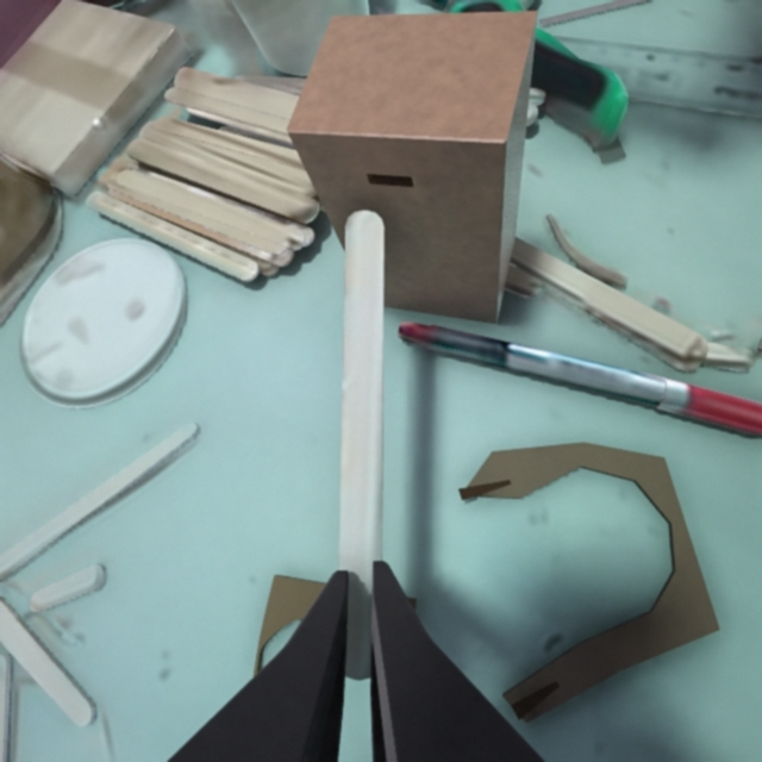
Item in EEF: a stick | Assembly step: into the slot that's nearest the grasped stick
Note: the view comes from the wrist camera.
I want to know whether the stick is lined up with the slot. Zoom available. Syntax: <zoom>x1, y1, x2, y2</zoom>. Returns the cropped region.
<zoom>200, 130, 440, 370</zoom>
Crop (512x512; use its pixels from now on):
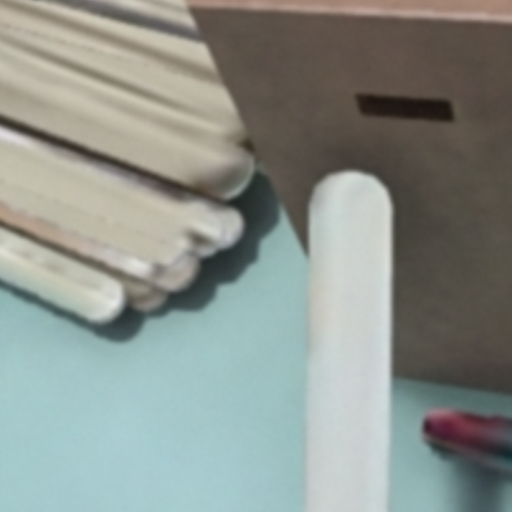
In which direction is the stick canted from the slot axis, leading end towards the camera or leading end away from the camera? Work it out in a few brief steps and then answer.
If it were straight, the stick would be seen about 56° from end-on
It's seen about 60° from end-on
Its back end leans 60 - 56 = 4° away from the camera, so its leading end points towards the camera
So: towards
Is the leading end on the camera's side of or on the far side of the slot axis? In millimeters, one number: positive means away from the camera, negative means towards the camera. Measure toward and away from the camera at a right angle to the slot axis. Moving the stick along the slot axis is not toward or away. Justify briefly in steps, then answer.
Leading end at (351, 174), slot at (404, 108)
Gap along the axis ≈ 5.3 mm
Pushed straight in, it lands at (362, 139)
Its miss has a component of 44.2 px away from the camera
Scale that way ≈ 5.25 px/mm
Offset = 44.2 / 5.25 = 8.4 mm
So: 8.4
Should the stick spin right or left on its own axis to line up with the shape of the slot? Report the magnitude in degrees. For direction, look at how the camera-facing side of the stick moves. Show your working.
Across its leading end, its midline runs from (321, 173) to (380, 175)
Matched to the slot, that would run from (322, 177) to (379, 171)
So it's rolled about 14° right
So: left, 14°
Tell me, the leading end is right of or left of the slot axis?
left
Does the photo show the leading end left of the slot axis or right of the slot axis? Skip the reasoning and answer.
left
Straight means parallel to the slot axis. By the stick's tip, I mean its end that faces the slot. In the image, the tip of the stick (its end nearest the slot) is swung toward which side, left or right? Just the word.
left
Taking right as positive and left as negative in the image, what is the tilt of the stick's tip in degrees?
-16°
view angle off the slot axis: 52°
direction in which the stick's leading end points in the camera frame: [0.01, -0.98, 0.18]
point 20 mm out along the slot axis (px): (359, 252)
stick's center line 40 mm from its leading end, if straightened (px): (255, 467)
